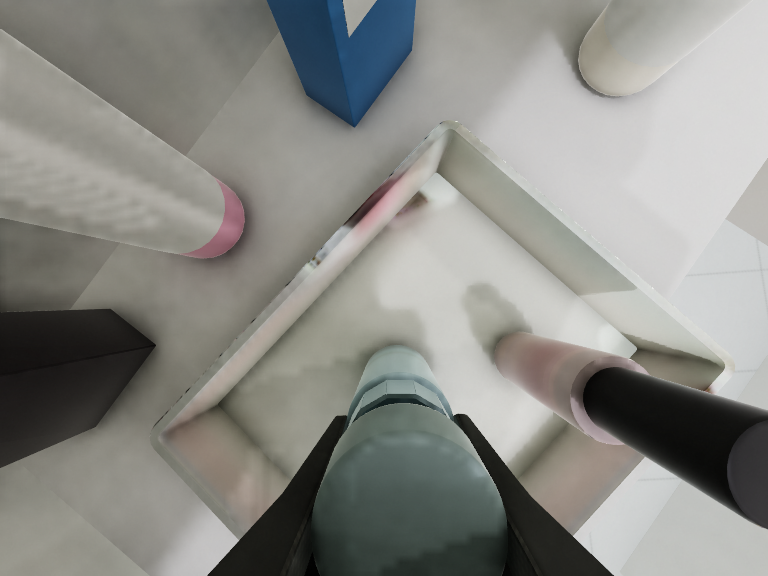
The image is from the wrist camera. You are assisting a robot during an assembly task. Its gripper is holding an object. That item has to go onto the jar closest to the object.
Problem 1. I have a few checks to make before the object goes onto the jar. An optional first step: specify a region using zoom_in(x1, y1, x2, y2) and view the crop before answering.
zoom_in(270, 286, 560, 576)
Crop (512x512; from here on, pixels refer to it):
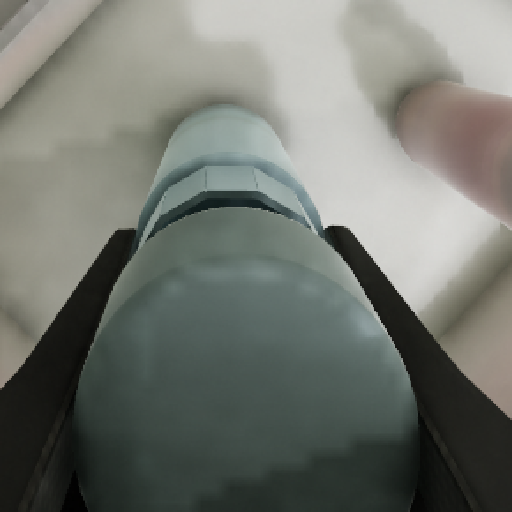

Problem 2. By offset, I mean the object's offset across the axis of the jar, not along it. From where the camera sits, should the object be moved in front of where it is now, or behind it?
in front
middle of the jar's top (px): (232, 293)
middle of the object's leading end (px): (237, 340)
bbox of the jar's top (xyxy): [131, 189, 334, 399]
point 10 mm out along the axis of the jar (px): (235, 336)
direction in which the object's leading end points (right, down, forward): [0.03, 0.05, 1.00]
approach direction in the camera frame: [0.03, 0.05, 1.00]
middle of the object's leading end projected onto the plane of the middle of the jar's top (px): (234, 307)
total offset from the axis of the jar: 2 mm
